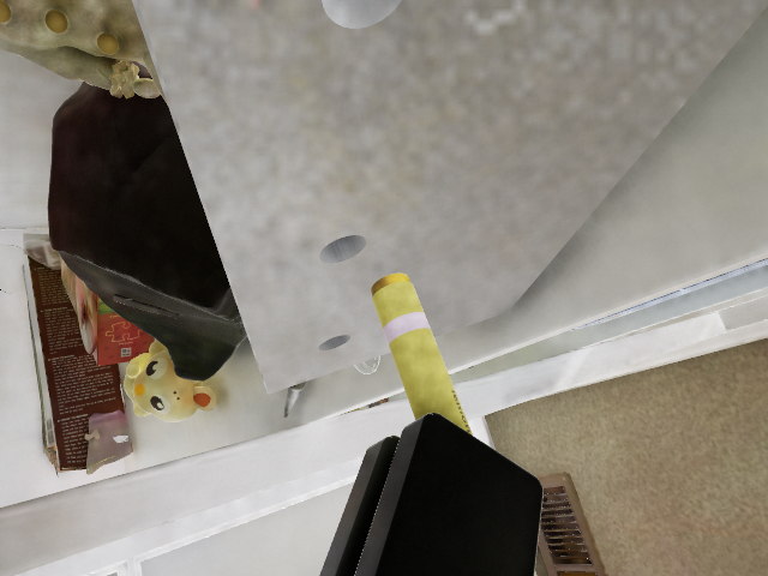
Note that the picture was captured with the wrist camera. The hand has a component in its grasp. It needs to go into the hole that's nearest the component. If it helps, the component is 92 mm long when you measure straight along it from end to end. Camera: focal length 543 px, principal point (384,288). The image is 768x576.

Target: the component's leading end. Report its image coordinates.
(388,282)
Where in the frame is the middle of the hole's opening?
(343,249)
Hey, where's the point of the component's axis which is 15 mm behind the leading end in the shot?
(417,358)
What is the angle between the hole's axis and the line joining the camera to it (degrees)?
64
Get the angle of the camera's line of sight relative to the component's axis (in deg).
67
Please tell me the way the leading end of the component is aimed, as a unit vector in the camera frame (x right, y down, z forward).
[-0.32, -0.86, 0.39]
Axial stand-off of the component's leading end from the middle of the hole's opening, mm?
9.5 mm
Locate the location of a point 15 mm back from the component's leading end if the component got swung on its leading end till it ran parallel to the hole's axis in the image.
(420,358)
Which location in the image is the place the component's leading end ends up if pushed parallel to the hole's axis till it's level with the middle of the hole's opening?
(370,239)
